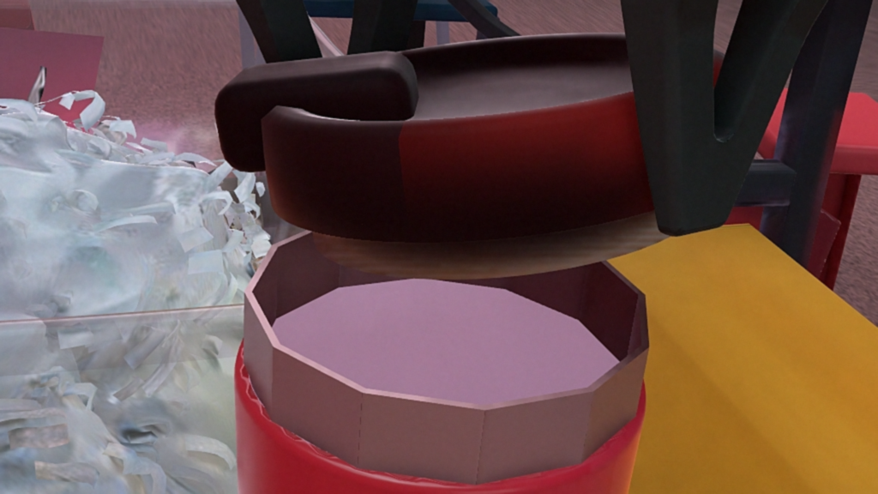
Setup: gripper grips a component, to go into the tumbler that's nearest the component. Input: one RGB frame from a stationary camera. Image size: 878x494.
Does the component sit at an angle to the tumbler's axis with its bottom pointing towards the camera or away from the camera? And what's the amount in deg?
towards, 8°
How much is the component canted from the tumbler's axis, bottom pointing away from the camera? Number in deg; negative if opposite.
-8
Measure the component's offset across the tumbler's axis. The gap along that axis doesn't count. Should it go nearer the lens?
Yes
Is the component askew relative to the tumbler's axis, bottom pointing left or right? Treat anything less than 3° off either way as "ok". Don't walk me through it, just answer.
right
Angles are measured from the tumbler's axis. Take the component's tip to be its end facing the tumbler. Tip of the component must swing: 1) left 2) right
1
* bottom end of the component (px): (506, 213)
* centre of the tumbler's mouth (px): (450, 294)
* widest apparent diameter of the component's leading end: 392 px
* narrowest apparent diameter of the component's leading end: 113 px
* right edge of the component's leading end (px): (703, 195)
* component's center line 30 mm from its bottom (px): (490, 53)
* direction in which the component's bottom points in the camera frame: [0.12, 0.94, 0.31]
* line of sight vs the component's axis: 73°
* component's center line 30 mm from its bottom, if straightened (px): (526, 58)
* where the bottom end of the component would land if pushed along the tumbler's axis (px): (496, 294)
